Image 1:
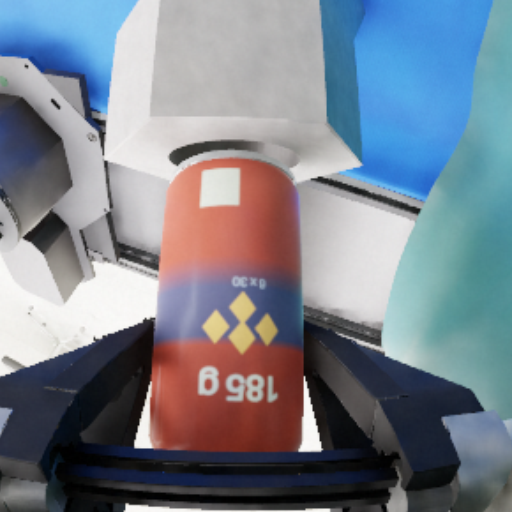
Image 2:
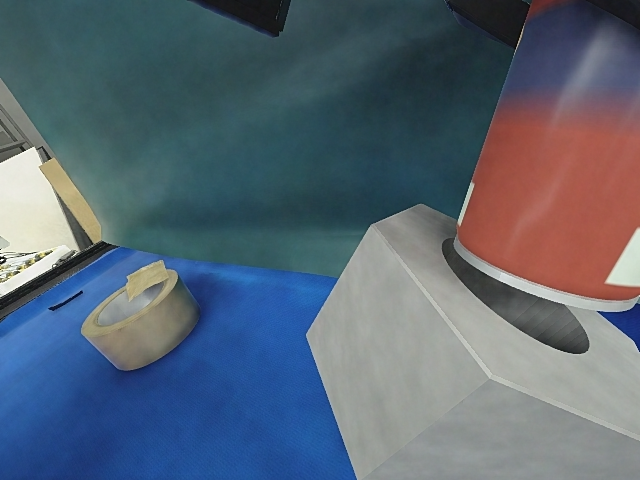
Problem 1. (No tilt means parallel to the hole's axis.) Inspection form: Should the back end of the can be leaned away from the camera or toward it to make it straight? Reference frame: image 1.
The back end should be leaned 18° away from the camera.
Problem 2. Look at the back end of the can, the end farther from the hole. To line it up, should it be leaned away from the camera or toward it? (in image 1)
Away
